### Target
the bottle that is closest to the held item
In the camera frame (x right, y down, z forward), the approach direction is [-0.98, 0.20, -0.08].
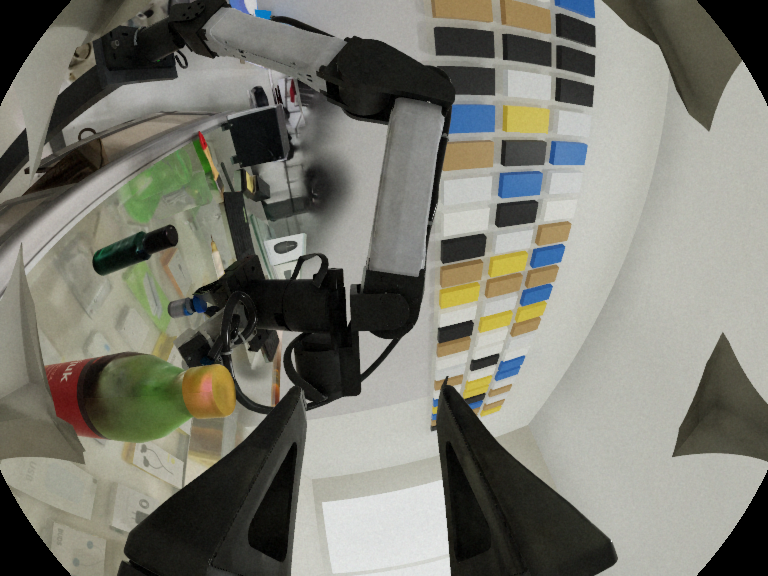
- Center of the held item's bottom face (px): (197, 304)
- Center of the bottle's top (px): (193, 305)
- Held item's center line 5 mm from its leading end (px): (200, 303)
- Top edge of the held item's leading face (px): (195, 294)
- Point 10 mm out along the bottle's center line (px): (199, 304)
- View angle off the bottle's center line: 57°
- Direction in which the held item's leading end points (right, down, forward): [-0.95, 0.23, -0.20]
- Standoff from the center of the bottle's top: 8.7 mm
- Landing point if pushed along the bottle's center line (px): (192, 305)
